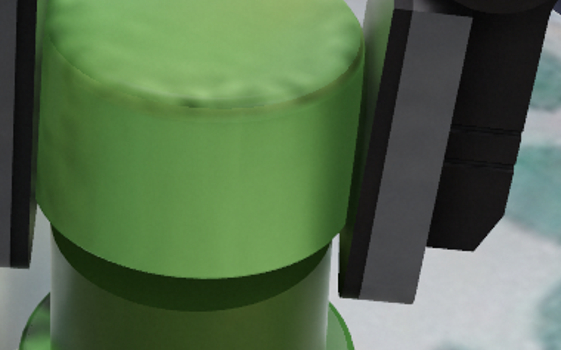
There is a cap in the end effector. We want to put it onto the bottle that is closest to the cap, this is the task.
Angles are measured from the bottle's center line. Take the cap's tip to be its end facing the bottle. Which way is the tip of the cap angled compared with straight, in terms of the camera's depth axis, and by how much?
Toward the camera, 6°
